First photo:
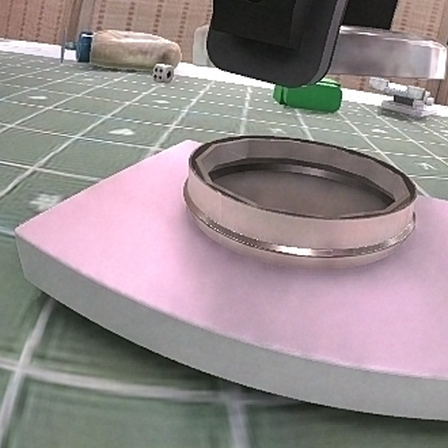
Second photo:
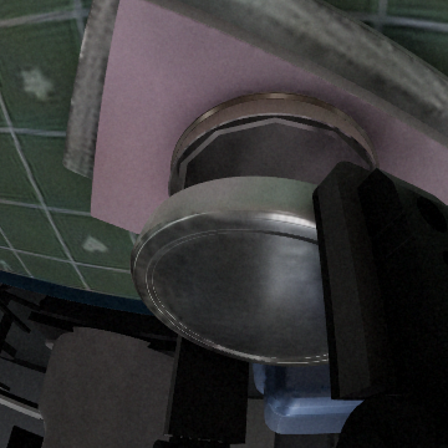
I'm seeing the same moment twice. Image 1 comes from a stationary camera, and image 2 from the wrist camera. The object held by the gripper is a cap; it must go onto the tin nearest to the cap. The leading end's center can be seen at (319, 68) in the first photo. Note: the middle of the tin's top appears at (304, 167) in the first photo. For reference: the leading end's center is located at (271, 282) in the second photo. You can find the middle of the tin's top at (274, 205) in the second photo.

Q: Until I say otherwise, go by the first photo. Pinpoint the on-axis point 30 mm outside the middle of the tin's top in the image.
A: (323, 58)
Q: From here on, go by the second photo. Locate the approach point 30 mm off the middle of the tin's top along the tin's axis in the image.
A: (271, 294)
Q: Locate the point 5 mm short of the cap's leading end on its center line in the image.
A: (267, 299)
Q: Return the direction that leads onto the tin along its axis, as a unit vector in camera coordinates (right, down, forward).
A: [0.09, -0.61, 0.79]
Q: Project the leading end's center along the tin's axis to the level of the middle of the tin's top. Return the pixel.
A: (273, 204)
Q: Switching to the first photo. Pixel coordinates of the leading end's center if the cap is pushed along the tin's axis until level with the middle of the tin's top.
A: (302, 166)
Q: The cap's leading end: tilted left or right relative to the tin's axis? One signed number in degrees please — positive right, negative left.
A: 7
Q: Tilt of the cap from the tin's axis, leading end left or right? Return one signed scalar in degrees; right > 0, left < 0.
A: 7
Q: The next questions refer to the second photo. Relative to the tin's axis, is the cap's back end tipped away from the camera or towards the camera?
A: towards
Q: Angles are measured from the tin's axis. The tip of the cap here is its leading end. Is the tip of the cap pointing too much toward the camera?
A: No
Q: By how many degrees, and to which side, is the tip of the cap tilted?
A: 7° to the right
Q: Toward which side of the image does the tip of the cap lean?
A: Right
